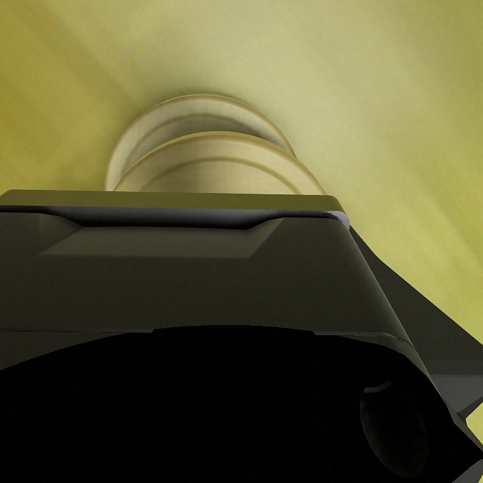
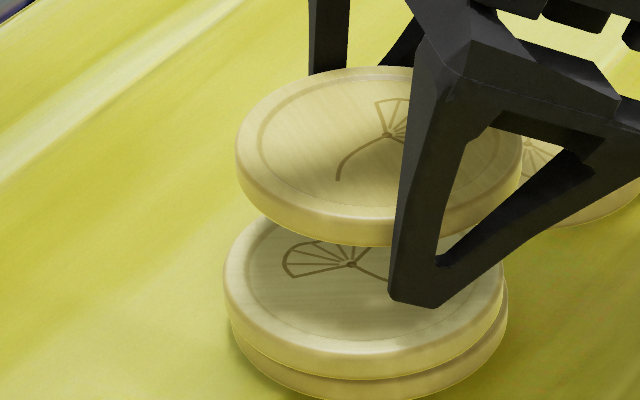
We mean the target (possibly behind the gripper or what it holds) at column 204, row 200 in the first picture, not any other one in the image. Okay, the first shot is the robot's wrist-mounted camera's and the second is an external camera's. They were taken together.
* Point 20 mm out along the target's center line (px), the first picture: (199, 219)
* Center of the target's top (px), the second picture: (362, 265)
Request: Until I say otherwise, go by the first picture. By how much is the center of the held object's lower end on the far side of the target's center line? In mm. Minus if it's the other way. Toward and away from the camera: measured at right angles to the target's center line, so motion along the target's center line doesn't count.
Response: 6
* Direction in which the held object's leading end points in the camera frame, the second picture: [0.02, 0.82, 0.57]
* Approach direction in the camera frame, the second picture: [0.03, 0.82, 0.58]
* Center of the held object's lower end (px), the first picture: (220, 246)
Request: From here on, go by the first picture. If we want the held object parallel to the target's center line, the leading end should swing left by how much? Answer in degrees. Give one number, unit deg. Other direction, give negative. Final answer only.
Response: -1
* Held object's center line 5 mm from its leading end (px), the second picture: (378, 150)
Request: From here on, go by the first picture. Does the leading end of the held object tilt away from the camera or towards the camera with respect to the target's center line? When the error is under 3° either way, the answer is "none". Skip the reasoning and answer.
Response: none
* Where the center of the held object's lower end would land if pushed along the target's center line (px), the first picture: (223, 218)
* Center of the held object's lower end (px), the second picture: (378, 166)
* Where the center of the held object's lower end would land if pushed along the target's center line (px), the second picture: (379, 245)
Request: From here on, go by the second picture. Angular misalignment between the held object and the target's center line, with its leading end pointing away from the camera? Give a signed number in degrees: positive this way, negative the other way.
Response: -1
